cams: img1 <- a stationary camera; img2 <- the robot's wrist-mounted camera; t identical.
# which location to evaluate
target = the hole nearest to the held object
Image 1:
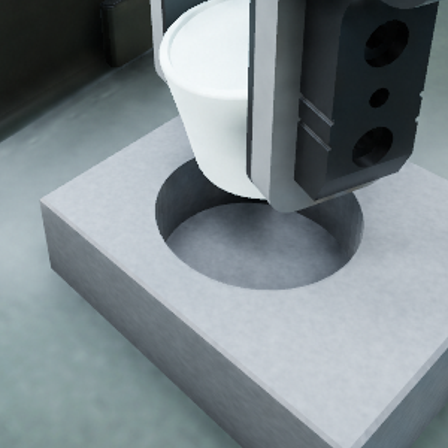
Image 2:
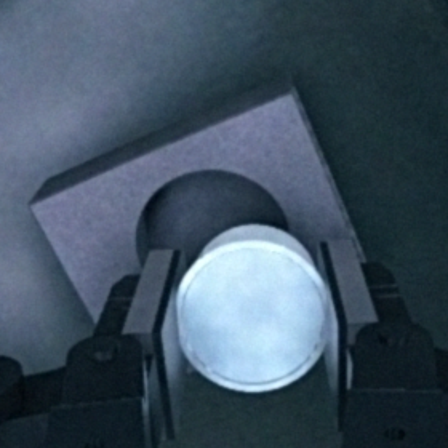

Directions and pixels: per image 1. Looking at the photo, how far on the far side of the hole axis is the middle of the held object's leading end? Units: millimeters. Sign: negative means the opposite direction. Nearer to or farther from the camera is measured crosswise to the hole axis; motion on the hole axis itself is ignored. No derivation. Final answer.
+11.8
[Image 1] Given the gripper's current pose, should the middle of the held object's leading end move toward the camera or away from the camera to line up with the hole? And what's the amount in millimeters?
toward, 11.8 mm
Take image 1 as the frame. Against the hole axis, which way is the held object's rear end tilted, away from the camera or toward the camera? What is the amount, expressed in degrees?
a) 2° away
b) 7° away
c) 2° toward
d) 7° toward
d
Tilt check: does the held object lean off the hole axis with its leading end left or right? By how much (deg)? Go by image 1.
right, 10°
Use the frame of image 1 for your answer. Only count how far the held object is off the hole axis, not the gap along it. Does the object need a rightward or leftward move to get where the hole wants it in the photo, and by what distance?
Leftward, 2.2 mm
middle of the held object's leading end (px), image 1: (271, 141)
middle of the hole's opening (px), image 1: (256, 209)
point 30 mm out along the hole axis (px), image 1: (261, 59)
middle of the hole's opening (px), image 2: (212, 244)
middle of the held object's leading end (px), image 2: (254, 286)
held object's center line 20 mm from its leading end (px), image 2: (252, 312)
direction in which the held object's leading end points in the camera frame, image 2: [0.05, -0.20, 0.98]
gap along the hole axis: 5.5 mm
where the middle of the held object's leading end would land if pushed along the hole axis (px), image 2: (254, 275)
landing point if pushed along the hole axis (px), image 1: (270, 165)
